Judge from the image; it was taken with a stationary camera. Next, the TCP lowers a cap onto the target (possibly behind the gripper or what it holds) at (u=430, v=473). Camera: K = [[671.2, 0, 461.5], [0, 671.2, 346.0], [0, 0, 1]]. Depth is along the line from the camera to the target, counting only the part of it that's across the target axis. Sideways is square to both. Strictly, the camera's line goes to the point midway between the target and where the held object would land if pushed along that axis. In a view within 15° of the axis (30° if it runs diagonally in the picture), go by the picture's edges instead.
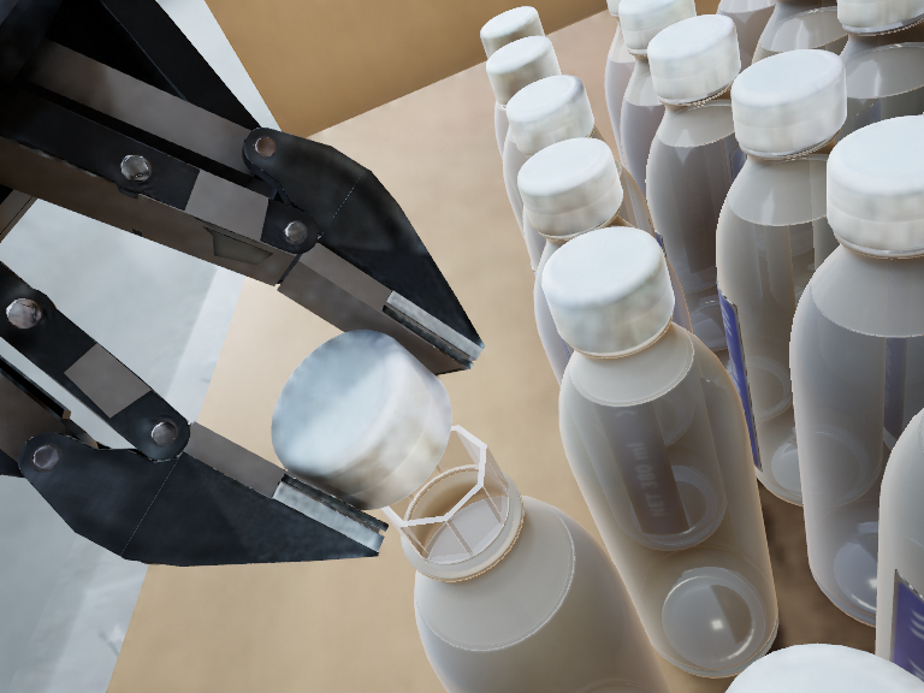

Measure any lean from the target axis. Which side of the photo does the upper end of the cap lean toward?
The left.
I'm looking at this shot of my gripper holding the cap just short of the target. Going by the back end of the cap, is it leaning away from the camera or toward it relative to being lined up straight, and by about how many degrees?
Toward the camera, 6°
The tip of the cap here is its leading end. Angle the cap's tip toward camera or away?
toward
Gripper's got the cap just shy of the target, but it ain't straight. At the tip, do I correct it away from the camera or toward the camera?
Toward
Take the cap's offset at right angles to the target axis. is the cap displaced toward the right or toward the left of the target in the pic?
toward the left
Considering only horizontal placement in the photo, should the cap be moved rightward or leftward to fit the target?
It should be moved rightward.
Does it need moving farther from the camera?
No.
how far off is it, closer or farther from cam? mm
farther, 3.4 mm
